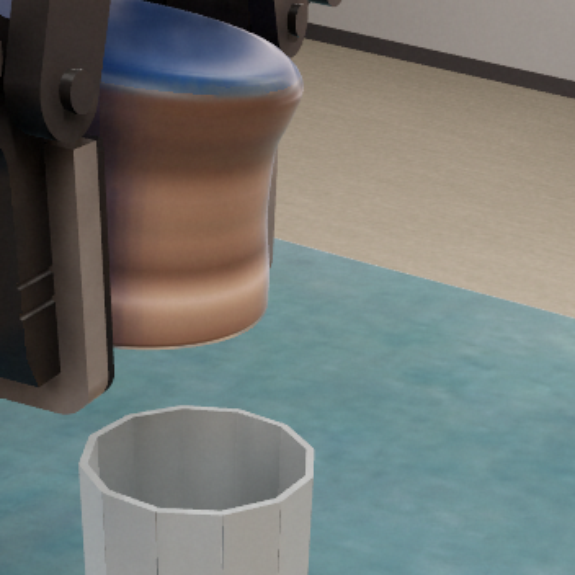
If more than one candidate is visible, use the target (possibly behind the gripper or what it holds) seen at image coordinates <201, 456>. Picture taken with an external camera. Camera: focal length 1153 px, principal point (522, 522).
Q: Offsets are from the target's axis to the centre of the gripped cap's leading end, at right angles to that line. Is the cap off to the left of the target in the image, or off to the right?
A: It's off to the left.

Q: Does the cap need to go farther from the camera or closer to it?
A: Farther from the camera, by 3.5 mm.

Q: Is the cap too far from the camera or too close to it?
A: Too close to the camera, by 3.5 mm.

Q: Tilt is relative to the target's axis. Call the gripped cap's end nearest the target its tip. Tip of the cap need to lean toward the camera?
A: Yes

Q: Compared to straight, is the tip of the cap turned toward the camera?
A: No

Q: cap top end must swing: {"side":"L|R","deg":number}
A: {"side":"L","deg":4.3}

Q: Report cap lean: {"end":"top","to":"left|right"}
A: {"end":"top","to":"right"}
